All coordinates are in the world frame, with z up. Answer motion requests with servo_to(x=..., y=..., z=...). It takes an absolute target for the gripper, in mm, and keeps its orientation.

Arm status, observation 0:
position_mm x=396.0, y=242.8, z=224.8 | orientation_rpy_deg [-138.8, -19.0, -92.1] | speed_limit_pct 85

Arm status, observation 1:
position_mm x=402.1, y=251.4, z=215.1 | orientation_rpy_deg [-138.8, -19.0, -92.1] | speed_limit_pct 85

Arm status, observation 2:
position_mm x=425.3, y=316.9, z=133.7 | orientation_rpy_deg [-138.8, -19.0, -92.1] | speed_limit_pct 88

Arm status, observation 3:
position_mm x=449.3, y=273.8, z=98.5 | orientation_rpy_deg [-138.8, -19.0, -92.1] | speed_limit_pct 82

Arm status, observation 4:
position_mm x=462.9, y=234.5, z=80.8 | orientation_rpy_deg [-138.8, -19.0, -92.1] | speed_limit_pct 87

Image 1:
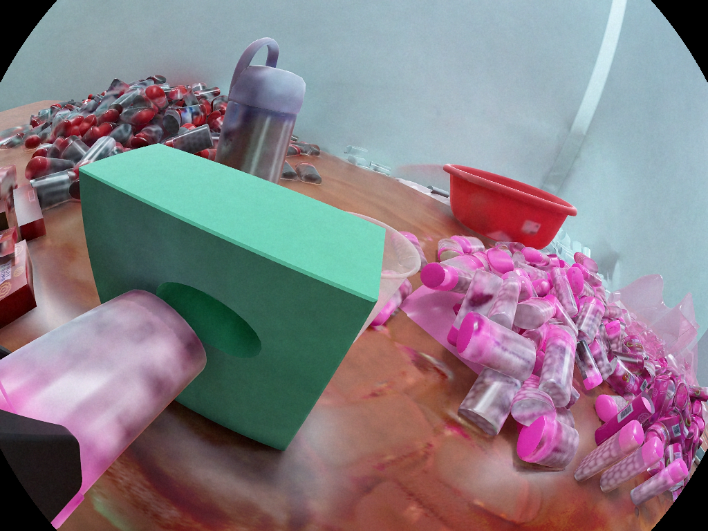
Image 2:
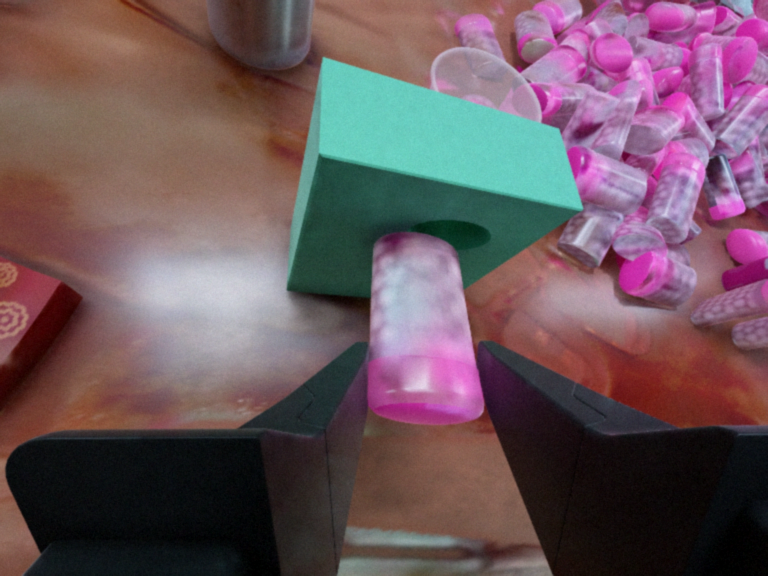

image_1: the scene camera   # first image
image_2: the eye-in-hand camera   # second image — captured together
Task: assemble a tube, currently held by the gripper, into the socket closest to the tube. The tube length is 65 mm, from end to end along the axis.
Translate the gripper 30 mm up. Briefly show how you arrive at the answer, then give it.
Now at x=462.9, y=234.5, z=80.8
Move by x=0.0, y=0.0, z=30.0
x: 462.9 + 0.0 = 462.9
y: 234.5 + 0.0 = 234.5
z: 80.8 + 30.0 = 110.8
Answer: servo_to(x=462.9, y=234.5, z=110.8)
